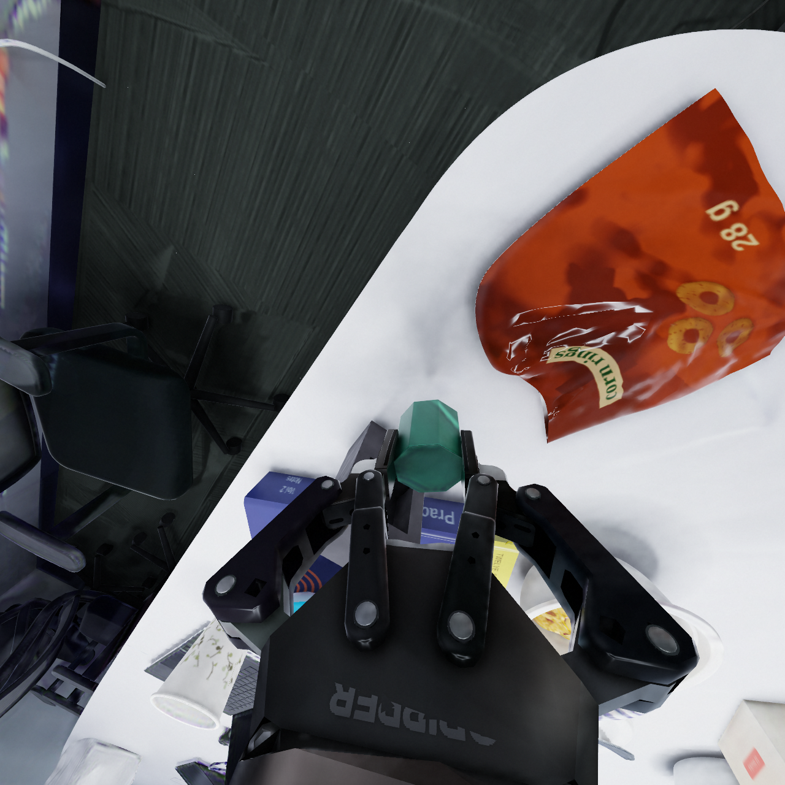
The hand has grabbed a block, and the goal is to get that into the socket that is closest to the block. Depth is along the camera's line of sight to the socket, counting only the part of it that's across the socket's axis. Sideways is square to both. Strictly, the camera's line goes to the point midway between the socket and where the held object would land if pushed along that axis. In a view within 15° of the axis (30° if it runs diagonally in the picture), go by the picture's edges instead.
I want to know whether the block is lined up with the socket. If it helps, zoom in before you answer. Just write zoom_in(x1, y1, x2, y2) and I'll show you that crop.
zoom_in(280, 390, 480, 590)
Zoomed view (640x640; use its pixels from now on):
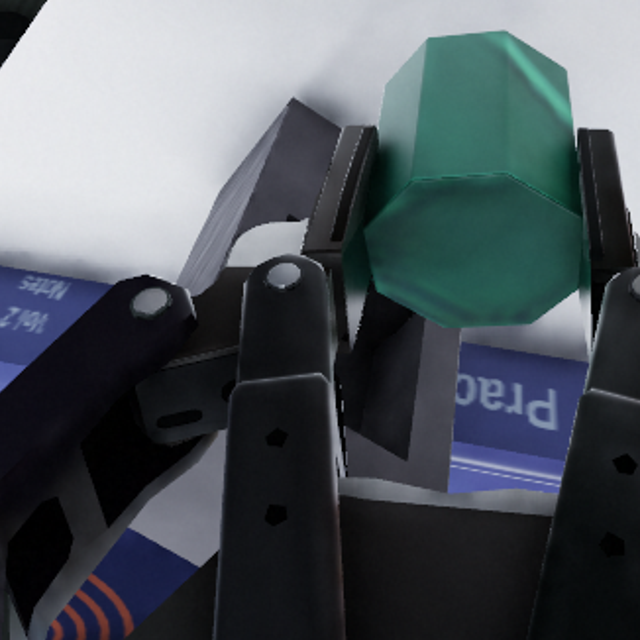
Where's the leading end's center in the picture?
x=418, y=227
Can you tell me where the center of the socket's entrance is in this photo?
x=342, y=327
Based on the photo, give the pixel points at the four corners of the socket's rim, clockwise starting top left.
x=287, y=213, x=428, y=301, x=407, y=463, x=235, y=359
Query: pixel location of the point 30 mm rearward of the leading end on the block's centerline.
x=514, y=140
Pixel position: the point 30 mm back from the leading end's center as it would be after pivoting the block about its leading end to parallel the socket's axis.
x=512, y=130
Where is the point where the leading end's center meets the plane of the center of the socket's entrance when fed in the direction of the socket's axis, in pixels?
x=332, y=316
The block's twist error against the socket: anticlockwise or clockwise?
The twist error is anticlockwise.
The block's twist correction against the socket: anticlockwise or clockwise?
The twist correction is clockwise.
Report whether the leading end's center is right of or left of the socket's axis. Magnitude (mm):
Left, 3.2 mm
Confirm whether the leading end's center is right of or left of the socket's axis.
Left
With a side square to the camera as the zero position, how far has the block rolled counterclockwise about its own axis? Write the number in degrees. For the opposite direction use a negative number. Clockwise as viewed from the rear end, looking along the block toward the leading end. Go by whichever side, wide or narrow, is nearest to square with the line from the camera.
29.9
